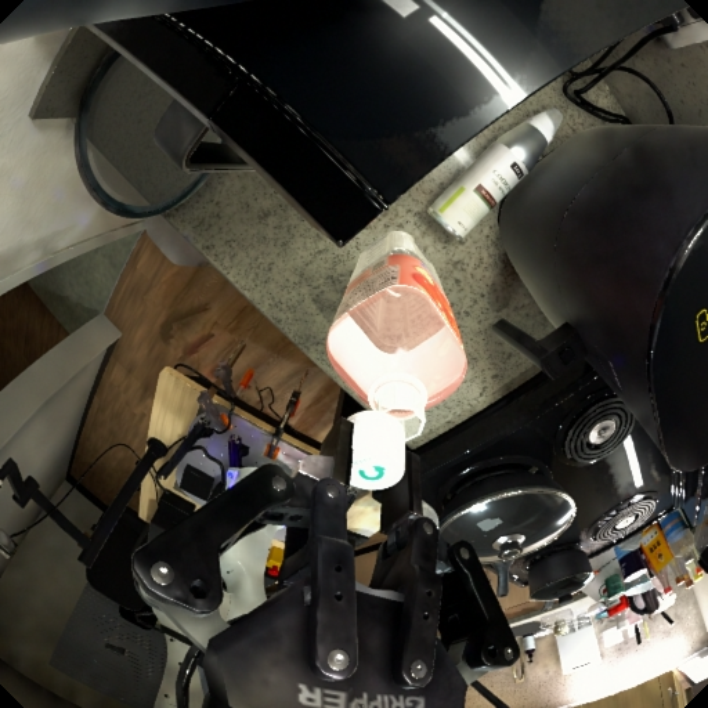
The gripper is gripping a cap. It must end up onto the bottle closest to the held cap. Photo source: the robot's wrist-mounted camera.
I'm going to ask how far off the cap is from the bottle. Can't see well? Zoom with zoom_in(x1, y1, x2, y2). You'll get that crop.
zoom_in(290, 310, 460, 480)
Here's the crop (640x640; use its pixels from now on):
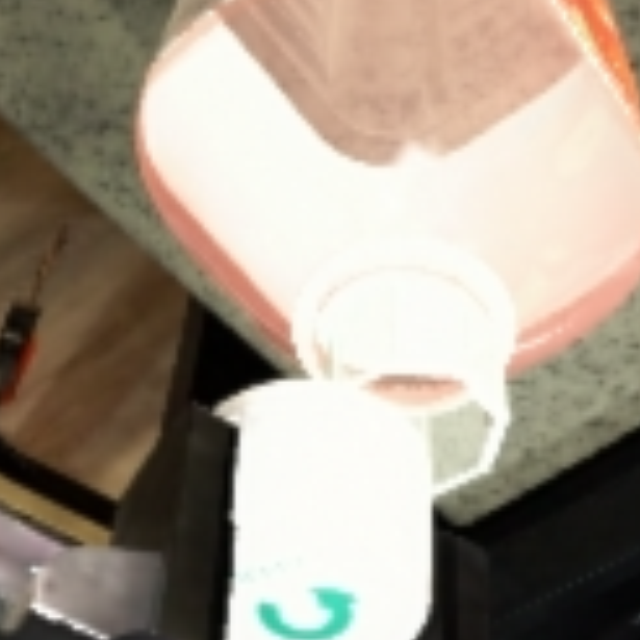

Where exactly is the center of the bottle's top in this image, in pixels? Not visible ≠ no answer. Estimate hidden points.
(412, 432)

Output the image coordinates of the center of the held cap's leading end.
(310, 470)

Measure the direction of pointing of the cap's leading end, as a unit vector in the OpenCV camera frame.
[0.10, -0.49, 0.87]

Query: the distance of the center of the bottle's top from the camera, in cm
16.5 cm

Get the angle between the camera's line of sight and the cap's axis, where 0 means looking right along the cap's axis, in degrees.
43

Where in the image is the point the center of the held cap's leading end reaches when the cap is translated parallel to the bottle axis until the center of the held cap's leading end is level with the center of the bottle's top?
(313, 440)

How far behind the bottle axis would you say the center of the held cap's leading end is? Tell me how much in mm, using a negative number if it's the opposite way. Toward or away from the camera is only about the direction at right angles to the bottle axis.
+2.1

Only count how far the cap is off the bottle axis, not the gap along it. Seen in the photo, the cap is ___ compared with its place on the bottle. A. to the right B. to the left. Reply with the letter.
B

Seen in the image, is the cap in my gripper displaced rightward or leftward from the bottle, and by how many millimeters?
Leftward, 13.0 mm
